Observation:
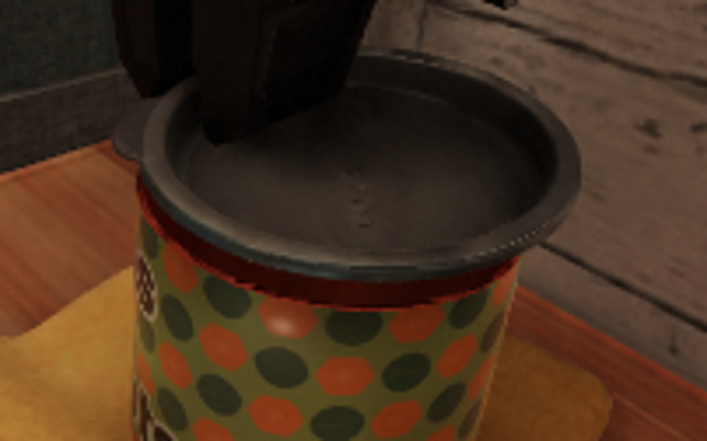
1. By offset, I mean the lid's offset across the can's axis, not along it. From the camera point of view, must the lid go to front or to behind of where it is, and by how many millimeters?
To behind, 4.4 mm
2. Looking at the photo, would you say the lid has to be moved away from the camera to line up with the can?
Yes
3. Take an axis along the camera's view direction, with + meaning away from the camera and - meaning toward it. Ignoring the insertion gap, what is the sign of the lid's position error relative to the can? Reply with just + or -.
-
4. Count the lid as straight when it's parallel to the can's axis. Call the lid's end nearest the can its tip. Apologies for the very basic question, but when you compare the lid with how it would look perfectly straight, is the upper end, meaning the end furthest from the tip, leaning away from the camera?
No
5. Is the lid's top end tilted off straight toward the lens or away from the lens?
Toward the lens, 3 degrees.
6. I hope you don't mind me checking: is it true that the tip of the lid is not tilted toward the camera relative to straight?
Yes
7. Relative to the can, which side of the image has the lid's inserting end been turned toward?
Right
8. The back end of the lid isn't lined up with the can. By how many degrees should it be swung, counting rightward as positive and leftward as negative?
+4°
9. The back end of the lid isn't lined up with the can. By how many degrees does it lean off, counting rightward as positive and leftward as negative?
-4°
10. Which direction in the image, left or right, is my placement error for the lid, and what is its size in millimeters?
Right, 3.2 mm
